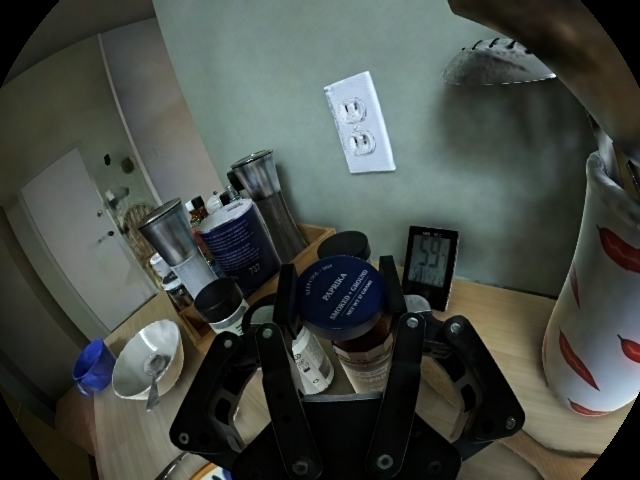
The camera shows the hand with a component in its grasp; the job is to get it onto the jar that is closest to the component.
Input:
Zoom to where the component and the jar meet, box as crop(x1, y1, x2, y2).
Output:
crop(260, 260, 410, 410)
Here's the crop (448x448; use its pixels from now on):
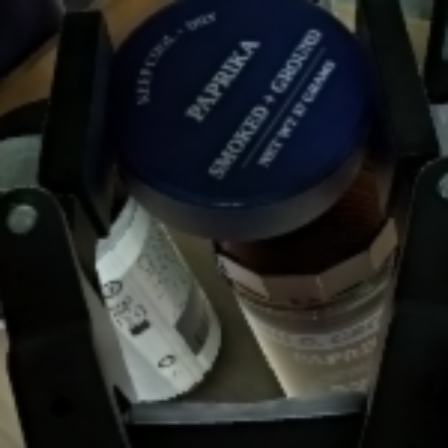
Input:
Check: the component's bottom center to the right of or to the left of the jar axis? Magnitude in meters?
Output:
0.0070 m left
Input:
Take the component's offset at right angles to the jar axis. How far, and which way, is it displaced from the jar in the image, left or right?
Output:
7.0 mm left
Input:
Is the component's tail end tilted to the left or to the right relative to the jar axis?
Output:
Right
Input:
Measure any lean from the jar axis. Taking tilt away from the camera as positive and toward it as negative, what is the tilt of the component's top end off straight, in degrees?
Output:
-14°
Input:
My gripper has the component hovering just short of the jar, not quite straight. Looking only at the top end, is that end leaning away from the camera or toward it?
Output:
Toward the camera.
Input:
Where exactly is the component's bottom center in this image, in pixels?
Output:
(238, 124)
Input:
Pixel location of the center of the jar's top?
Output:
(300, 191)
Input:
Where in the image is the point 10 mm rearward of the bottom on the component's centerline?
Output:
(235, 94)
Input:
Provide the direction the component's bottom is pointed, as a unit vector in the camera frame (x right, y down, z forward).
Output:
[0.12, 0.74, 0.66]
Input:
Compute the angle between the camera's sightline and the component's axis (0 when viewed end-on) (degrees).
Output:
33
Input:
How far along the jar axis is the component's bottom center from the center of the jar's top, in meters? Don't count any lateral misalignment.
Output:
0.0243 m
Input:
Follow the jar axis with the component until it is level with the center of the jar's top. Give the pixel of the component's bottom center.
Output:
(268, 199)
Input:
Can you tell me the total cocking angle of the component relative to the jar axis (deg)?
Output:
16
